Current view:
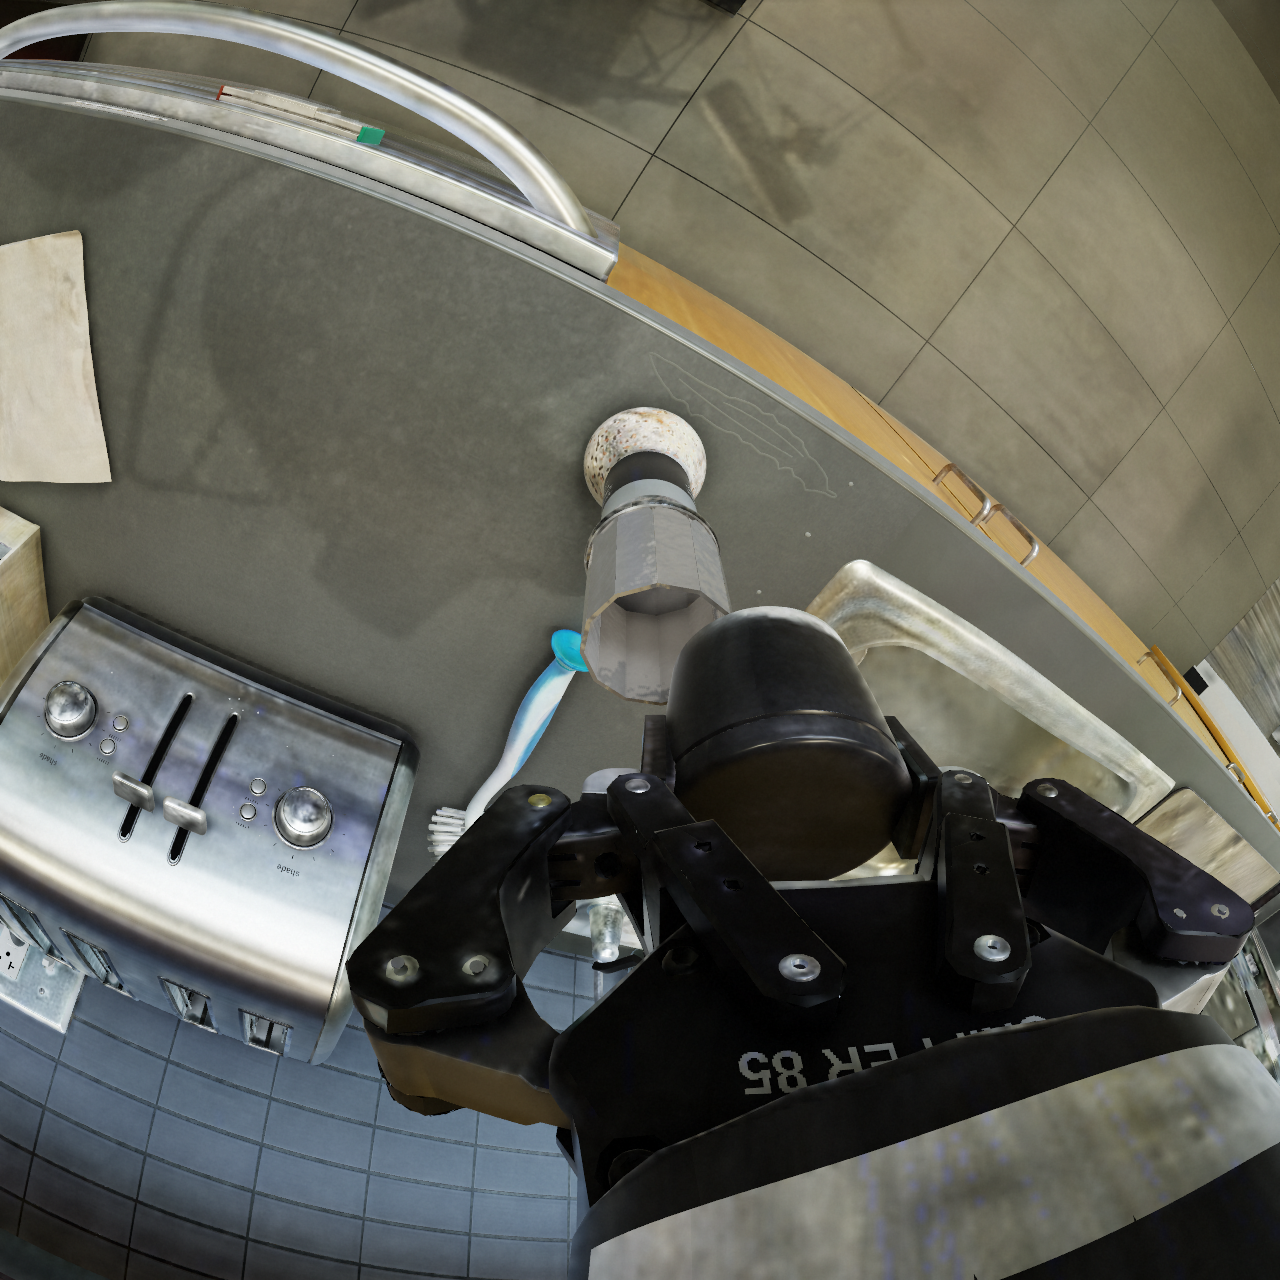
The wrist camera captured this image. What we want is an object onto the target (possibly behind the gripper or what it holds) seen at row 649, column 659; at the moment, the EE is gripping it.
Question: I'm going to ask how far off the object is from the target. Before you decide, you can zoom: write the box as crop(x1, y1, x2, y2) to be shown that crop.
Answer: crop(460, 410, 1000, 950)
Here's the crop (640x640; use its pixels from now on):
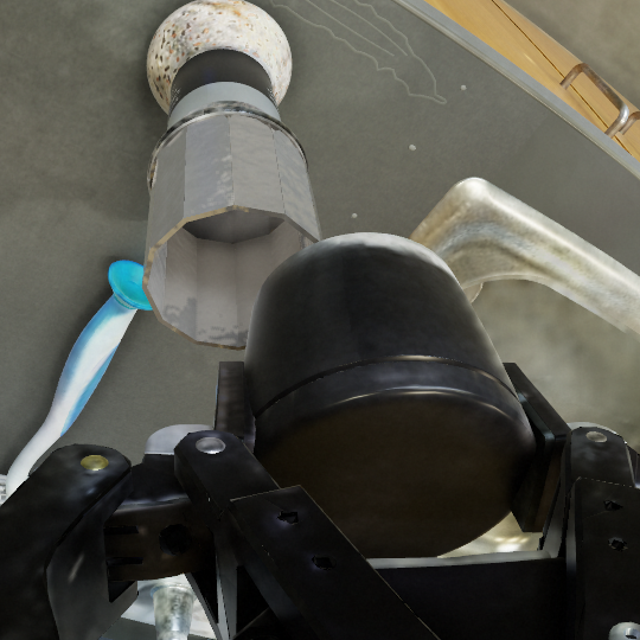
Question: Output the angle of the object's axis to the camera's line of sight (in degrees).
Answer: 42 degrees
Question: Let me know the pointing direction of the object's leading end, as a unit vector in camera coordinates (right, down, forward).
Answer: [0.03, -0.62, 0.79]
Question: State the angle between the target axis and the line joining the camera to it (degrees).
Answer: 40 degrees
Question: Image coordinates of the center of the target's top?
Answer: (236, 283)
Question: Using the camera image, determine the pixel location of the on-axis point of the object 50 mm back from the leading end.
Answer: (383, 490)
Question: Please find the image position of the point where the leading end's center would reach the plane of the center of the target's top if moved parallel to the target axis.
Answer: (343, 259)
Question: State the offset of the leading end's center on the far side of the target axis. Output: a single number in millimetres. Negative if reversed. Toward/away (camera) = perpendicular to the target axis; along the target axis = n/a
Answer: -2.8
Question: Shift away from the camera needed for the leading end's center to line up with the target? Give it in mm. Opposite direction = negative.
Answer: +2.8
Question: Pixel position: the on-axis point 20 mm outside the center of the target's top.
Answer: (239, 336)
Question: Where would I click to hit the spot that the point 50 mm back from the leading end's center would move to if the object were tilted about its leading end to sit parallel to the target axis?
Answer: (395, 493)
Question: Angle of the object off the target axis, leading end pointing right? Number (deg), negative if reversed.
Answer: +3
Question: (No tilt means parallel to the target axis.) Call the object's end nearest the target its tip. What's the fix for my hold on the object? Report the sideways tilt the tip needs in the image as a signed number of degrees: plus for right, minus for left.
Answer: -3°
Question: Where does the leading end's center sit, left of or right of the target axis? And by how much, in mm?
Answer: right, 28.4 mm
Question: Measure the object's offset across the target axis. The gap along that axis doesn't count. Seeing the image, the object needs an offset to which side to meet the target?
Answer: The left
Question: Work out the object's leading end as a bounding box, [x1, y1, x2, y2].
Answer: [251, 230, 461, 390]
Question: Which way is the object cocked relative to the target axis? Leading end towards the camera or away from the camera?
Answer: away
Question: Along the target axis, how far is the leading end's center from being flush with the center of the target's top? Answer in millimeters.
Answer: 22.2 mm
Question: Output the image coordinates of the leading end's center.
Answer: (357, 317)
